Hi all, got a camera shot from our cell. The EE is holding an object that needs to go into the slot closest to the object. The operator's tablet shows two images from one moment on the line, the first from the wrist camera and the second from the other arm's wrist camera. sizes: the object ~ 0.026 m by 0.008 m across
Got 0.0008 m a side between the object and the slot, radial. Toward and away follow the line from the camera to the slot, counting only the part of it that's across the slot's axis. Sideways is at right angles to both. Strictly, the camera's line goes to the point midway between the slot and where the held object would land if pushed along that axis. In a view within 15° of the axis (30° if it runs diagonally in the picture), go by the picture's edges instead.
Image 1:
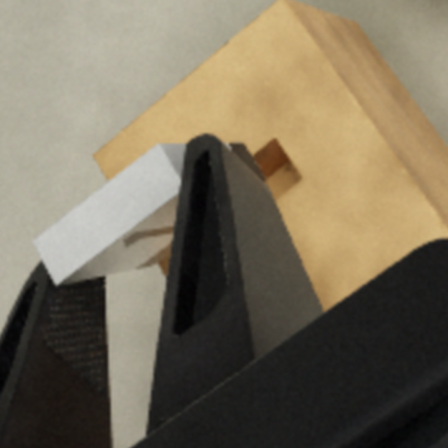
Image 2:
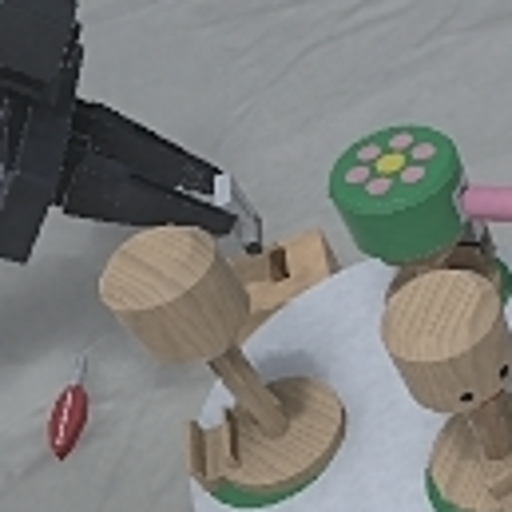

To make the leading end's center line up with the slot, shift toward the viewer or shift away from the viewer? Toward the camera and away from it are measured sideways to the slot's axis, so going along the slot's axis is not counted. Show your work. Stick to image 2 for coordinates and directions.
Image 2: leading end at [256, 239], slot at [278, 264]
Image 1: leading end at [201, 203], slot at [234, 201]
Let g be the gap along the axis, d the offset away from image 2's camera, and s the offset to the right in image 2
s ≈ -2.8 mm
In image 2 it looks 16.2 mm out along the axis: 0.8 g + 0.6 d = 16.2
In image 1 it looks 0.2 mm across the axis (down is positive): 0.75 d - 0.66 s = 0.2
Solving: g = 21.9 mm, d = -2.2 mm
So: Away
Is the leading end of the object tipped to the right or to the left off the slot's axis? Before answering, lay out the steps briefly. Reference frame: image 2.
Leading end at [256, 239]
30 mm back along its center line: [227, 196]
If it were straight, that would be at [230, 195]
The difference has a component of 2.8 px to the left
At about 2.1 px/mm, that's 2.8 / 2.1 = 1.3 mm
Its back end leans asin(1.3 / 30) = 2° that way, so its leading end points to the right
So: Right
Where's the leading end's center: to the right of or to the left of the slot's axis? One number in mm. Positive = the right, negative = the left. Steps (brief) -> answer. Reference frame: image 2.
Leading end at [256, 239], slot at [278, 264]
Gap along the axis ≈ 21.9 mm
Pushed straight in, it lands at [274, 269]
Its miss has a component of 5.4 px to the left
Scale that way ≈ 1.92 px/mm
Offset = 5.4 / 1.92 = 2.8 mm
So: -2.8
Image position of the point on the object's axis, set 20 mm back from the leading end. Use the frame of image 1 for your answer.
[150, 209]
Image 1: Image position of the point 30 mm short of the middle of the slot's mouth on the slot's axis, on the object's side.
[162, 202]
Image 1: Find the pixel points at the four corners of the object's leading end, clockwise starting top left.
[135, 226], [246, 142], [270, 180], [157, 264]
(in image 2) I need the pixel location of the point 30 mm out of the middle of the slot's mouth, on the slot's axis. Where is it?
[253, 223]
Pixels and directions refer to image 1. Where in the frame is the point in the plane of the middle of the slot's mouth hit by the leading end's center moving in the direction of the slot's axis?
[251, 202]
